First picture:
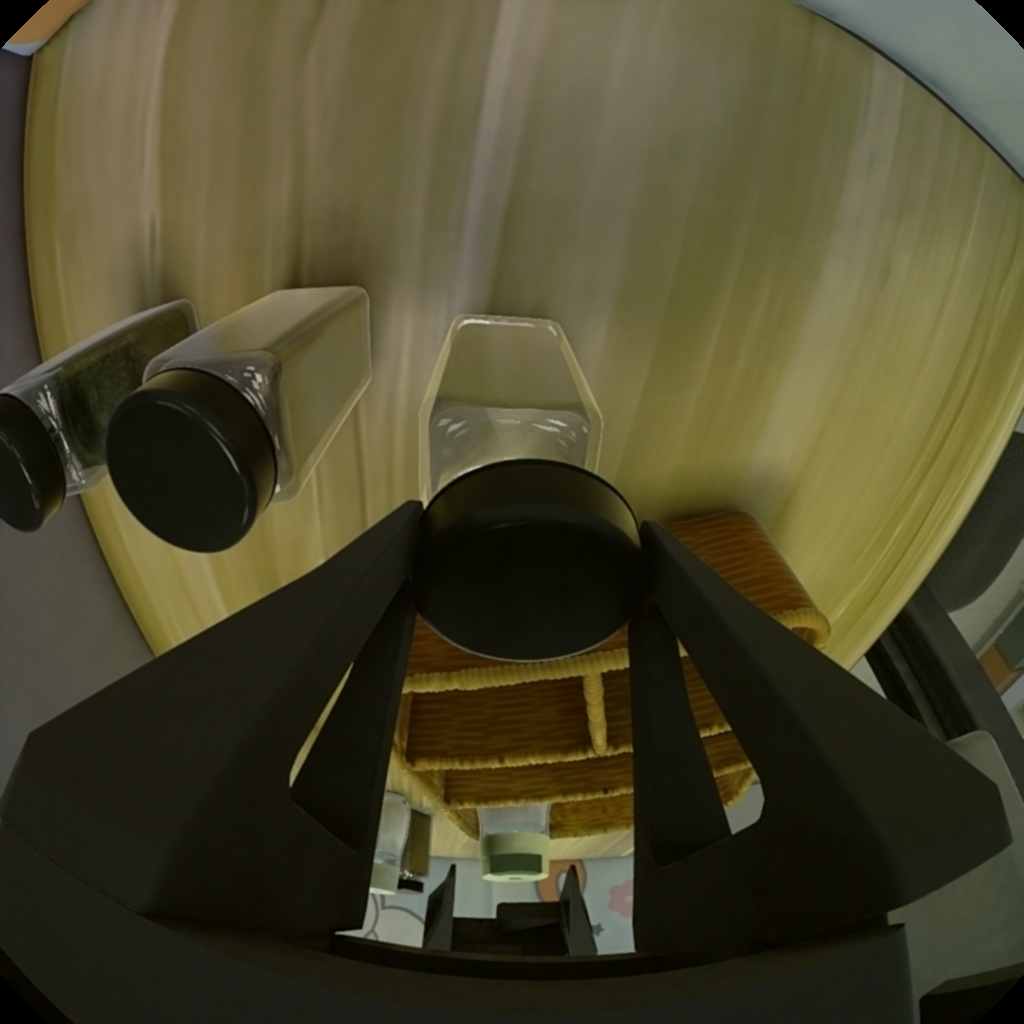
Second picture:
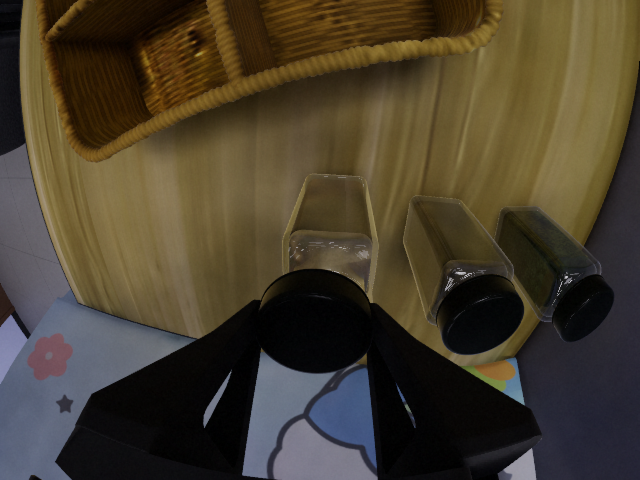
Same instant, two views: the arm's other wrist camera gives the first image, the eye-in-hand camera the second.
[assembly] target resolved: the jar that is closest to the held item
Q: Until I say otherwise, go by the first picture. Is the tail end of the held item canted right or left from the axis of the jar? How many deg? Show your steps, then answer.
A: Leading end at [527, 549]
10 mm back along its center line: [529, 588]
If it were straight, that would be at [530, 585]
The difference has a component of 1.3 px left
At about 5.55 px/mm, that's 1.3 / 5.55 = 0.2 mm
Its tail end leans asin(0.2 / 10) = 1° that way, so its leading end points right
Answer: 1° left
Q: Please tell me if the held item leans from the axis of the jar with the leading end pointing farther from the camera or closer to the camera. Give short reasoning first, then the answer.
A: If it were straight, the held item would be seen about 41° from end-on
It's seen about 46° from end-on
Its tail end leans 46 - 41 = 5° farther from the camera, so its leading end points closer to the camera
Answer: Closer
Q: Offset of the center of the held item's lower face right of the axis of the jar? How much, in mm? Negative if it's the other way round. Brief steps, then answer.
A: Leading end at [527, 549], jar at [507, 536]
Gap along the axis ≈ 4.4 mm
Pushed straight on, it lands at [527, 534]
Its miss has a component of 19.3 px right
Scale that way ≈ 4.93 px/mm
Offset = 19.3 / 4.93 = 3.9 mm
Answer: +3.9
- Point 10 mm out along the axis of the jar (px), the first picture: [508, 570]
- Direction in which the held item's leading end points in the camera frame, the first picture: [0.00, -0.66, 0.75]
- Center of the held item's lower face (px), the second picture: [315, 315]
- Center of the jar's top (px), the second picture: [326, 306]
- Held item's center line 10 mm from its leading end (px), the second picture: [313, 333]
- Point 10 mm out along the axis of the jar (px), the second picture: [324, 325]
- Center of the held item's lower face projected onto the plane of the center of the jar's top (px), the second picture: [316, 307]
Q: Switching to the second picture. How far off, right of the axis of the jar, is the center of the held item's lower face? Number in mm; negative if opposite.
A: -3.8
